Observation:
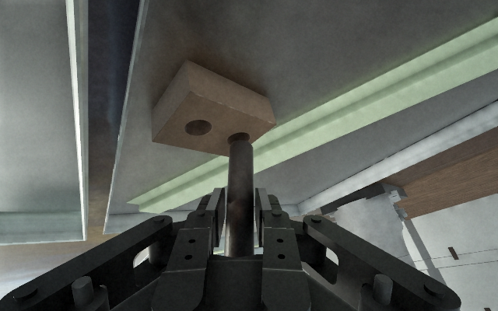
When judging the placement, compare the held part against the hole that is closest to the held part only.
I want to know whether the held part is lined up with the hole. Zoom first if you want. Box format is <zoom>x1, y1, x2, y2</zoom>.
<zoom>150, 80, 330, 260</zoom>
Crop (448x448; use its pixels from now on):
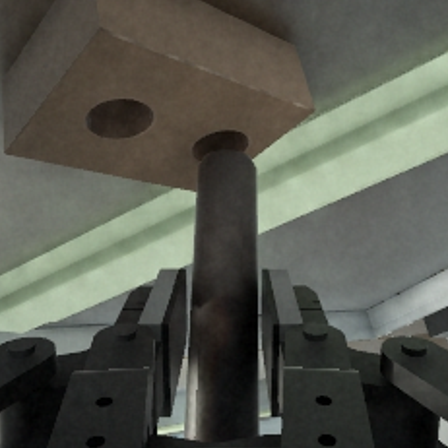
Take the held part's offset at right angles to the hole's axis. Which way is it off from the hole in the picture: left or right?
Right
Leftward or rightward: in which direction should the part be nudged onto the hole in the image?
Leftward
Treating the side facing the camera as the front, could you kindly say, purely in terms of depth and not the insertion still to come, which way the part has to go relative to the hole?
Toward the back
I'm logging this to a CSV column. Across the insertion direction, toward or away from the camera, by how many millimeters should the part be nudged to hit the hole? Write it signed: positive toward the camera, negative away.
-9
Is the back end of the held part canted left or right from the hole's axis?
Left
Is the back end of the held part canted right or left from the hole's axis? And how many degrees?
12.7° left
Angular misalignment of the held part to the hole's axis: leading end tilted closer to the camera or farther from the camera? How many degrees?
3.1° closer
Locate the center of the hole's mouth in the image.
(220, 147)
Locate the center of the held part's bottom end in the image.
(227, 161)
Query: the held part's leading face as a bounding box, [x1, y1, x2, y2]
[200, 148, 254, 172]
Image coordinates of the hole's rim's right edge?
(249, 140)
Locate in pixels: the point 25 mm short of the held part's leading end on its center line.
(225, 240)
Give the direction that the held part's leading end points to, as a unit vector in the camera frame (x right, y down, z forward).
[0.01, -0.92, 0.40]
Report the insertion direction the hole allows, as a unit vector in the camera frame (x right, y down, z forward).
[-0.21, -0.87, 0.45]
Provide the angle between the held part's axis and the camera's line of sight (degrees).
63.9
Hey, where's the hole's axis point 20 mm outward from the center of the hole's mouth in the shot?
(232, 201)
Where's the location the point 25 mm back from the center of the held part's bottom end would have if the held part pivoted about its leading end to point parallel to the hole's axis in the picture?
(244, 236)
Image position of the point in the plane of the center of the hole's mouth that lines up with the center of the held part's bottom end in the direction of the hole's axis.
(220, 131)
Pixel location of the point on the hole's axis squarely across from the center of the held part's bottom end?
(227, 175)
